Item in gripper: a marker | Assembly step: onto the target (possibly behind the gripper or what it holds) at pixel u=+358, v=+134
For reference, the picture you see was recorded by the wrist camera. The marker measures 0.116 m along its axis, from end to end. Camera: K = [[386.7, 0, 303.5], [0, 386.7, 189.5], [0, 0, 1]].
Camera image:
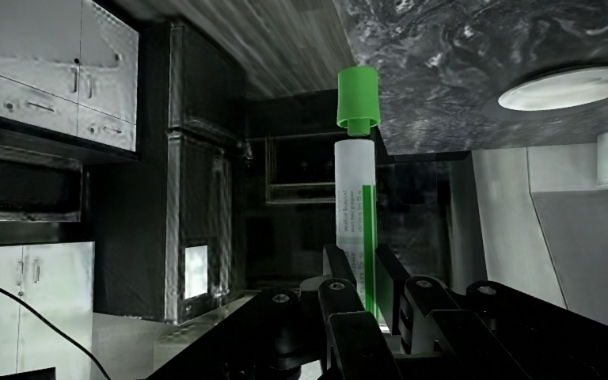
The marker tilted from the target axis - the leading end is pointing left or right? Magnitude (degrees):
0.1 deg left
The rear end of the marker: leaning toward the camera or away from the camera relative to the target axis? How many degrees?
3.6 deg away
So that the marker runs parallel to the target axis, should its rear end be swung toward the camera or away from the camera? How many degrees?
3.6 deg toward
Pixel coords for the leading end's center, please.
(354,142)
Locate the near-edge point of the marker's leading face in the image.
(354,138)
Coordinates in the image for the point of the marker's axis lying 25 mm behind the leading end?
(355,200)
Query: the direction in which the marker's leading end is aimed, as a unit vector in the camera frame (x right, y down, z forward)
[-0.02, -1.00, 0.03]
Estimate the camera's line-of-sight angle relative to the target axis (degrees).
76.7
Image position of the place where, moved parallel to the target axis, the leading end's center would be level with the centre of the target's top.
(354,134)
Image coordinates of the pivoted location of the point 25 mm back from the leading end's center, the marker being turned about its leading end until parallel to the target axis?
(355,199)
